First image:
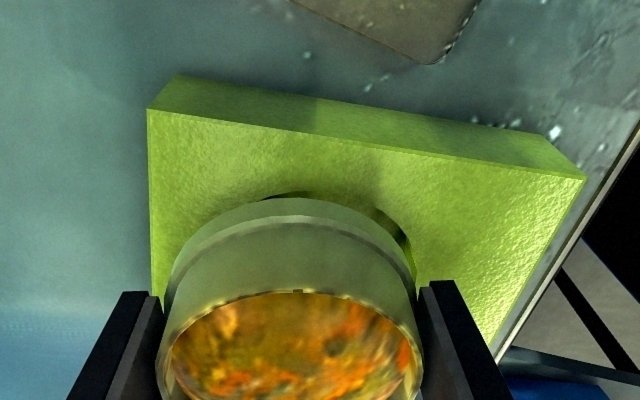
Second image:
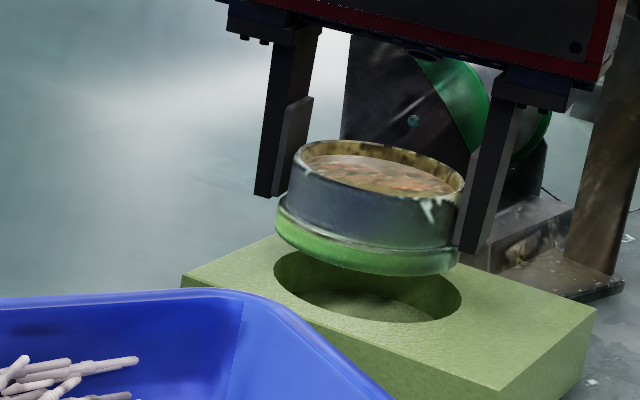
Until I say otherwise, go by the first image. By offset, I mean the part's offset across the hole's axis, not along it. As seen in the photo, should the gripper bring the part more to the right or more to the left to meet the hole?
It should bring it more to the right.
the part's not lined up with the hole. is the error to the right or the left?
to the left
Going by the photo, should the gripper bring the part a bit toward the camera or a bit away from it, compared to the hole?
A bit away from the camera, 7 mm.
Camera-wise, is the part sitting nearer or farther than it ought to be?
nearer
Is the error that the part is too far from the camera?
No
